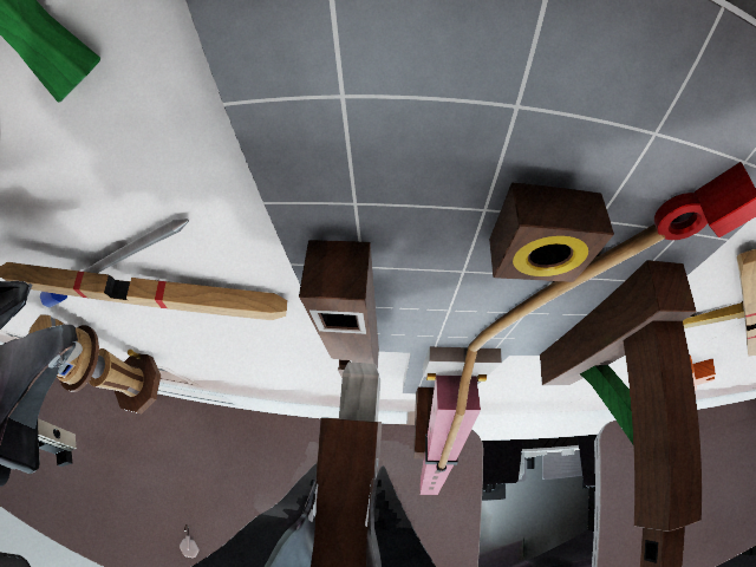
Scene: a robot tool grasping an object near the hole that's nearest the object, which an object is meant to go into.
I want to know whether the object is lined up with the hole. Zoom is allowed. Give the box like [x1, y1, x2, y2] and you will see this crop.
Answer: [250, 290, 510, 550]
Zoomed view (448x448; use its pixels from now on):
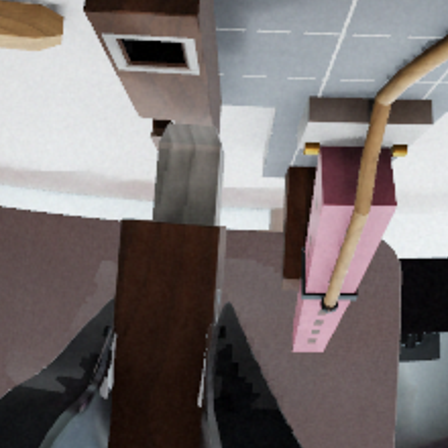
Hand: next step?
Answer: Swing the object's back end 6° closer to the camera, pivoting on its leading end. Move the object 8 mm left and 2 mm farther from the camera. Then push it straight in.
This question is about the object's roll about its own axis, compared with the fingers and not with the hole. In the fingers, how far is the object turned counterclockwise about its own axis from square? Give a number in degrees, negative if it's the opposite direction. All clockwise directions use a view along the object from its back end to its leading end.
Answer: 2
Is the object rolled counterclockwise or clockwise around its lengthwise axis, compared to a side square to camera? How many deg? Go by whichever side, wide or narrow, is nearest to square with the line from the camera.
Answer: 6° counterclockwise
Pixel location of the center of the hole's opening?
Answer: (153,55)
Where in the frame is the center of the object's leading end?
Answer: (194,128)
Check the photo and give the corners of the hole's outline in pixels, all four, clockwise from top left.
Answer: (115,39), (182,43), (187,69), (127,66)
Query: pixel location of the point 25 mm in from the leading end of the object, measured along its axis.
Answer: (183,276)
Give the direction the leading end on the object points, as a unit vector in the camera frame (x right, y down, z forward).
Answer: [0.07, -0.93, 0.35]
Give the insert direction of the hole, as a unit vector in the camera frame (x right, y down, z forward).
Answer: [0.06, -0.89, 0.45]
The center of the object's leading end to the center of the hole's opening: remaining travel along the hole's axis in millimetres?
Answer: 13 mm
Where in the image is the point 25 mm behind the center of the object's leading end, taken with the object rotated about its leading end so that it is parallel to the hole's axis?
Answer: (183,277)
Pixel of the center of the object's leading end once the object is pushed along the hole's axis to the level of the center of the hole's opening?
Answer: (200,56)
